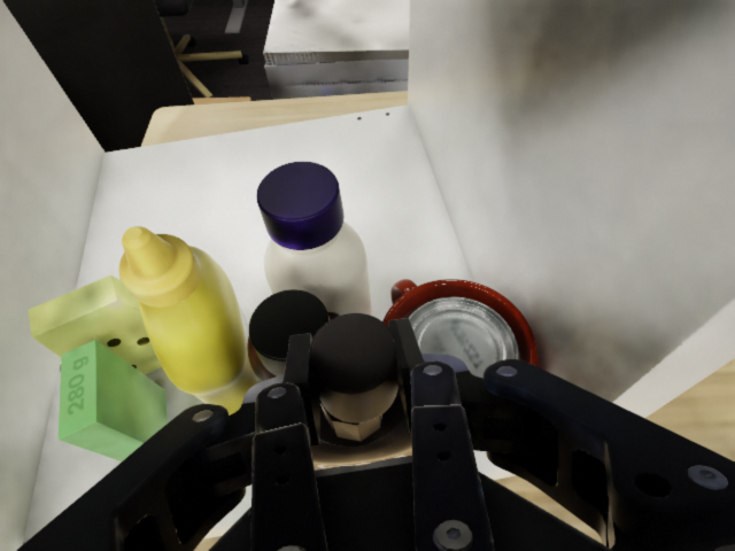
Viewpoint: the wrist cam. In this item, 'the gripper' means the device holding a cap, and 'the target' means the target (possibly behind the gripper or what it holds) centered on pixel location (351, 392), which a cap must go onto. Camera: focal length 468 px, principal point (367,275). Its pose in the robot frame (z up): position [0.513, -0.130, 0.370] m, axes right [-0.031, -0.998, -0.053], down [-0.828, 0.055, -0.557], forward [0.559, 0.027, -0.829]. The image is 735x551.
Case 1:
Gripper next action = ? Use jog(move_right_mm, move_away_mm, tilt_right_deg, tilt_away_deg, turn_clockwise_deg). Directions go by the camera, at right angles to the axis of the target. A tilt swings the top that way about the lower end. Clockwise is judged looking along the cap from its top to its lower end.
jog(-3.4, 0.3, -1, -4, 0)

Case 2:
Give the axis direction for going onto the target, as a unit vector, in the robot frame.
[0.00, 0.00, -1.00]

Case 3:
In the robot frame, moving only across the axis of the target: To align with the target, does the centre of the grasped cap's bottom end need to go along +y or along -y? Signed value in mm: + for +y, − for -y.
3.4

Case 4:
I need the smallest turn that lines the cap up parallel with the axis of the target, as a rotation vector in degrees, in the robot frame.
[0, -4, 0]
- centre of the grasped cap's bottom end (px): (358,383)
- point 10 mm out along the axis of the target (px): (348,383)
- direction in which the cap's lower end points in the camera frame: [0.05, 0.61, 0.79]
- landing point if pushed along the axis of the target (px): (359,391)
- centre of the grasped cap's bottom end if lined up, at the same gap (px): (349,384)
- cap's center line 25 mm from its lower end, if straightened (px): (352,355)
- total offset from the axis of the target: 3.4 mm
